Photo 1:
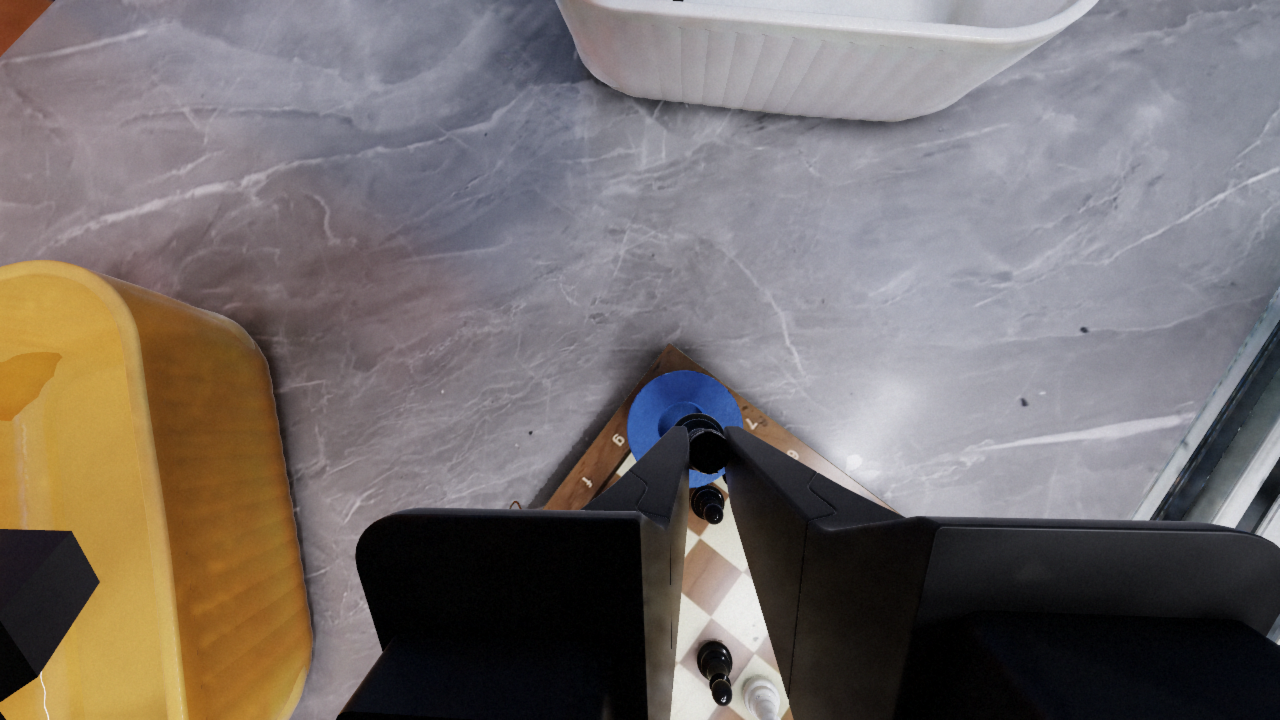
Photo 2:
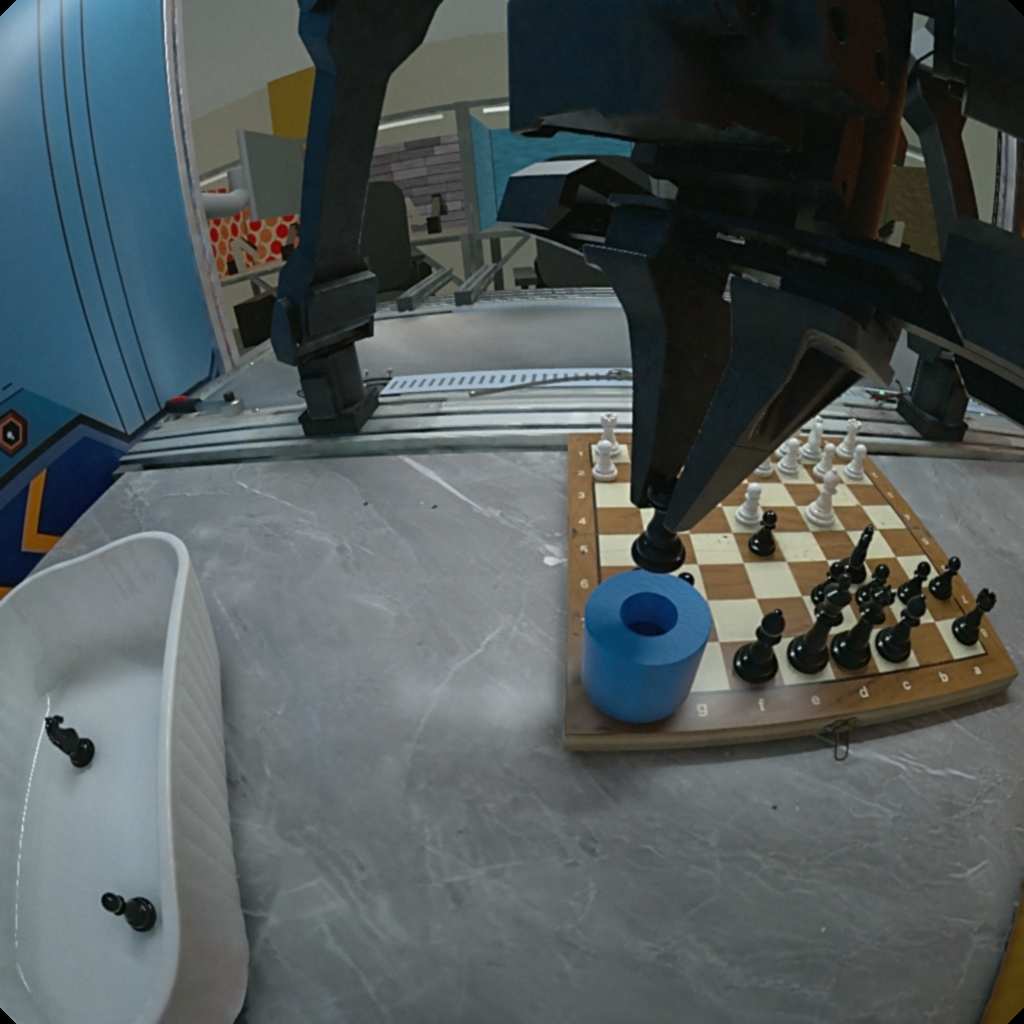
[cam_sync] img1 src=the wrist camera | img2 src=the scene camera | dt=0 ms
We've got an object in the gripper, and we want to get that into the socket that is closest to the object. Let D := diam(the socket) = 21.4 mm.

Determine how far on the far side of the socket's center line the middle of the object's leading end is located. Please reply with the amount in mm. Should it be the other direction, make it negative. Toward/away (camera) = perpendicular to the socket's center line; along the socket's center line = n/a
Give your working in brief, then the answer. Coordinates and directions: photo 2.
Leading end at (657, 556), socket at (649, 613)
Gap along the axis ≈ 24.7 mm
Pushed straight in, it lands at (649, 607)
Its miss has a component of 6.1 px to the far side
Scale that way ≈ 2.04 px/mm
Offset = 6.1 / 2.04 = 3.0 mm
Answer: 3.0

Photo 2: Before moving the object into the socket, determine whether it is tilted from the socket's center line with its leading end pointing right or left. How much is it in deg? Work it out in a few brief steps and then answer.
Leading end at (657, 556)
20 mm back along its center line: (665, 507)
If it were straight, that would be at (664, 507)
The difference has a component of 0.3 px right
At about 3.25 px/mm, that's 0.3 / 3.25 = 0.1 mm
Its rear end leans asin(0.1 / 20) = 0° that way
Answer: 0°
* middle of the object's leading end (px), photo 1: (697, 440)
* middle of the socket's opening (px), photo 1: (684, 428)
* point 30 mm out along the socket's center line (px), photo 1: (692, 435)
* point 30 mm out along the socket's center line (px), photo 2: (659, 550)
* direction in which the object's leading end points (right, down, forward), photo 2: [0.07, 0.80, 0.59]
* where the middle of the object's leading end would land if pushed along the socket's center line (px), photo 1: (689, 434)
